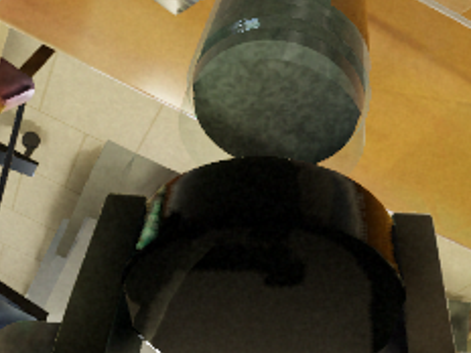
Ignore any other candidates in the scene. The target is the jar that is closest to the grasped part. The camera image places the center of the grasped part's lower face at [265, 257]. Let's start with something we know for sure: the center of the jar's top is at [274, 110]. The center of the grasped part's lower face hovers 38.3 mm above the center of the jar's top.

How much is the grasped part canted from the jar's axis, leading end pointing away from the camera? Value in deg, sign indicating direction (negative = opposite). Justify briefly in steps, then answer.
If it were straight, the grasped part would be seen about 56° from end-on
It's seen about 49° from end-on
Its rear end leans 56 - 49 = 7° towards the camera, so its leading end points away from the camera
Answer: +7
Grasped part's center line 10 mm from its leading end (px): [262, 304]
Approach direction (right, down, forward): [0.17, -0.62, 0.77]
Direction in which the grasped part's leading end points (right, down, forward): [0.09, -0.54, 0.84]
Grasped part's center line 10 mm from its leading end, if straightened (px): [257, 307]
